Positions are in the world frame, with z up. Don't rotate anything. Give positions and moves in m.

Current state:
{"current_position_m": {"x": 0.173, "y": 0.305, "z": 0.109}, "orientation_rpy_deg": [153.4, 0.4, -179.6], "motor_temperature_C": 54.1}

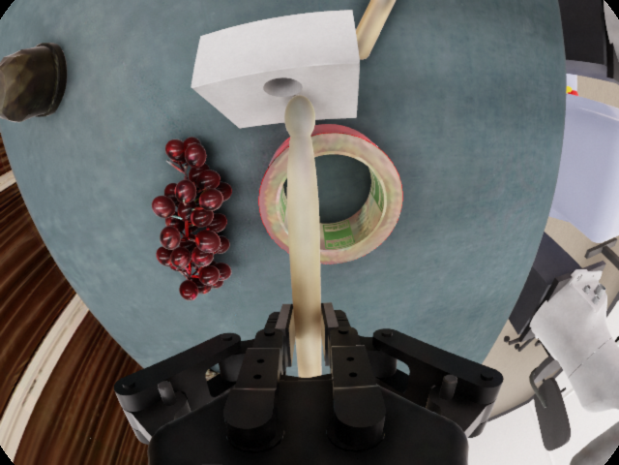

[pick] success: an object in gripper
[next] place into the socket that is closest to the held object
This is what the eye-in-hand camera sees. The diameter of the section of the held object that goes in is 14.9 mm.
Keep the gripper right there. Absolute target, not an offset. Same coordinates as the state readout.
{"x": 0.173, "y": 0.305, "z": 0.109}

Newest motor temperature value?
54.1 C
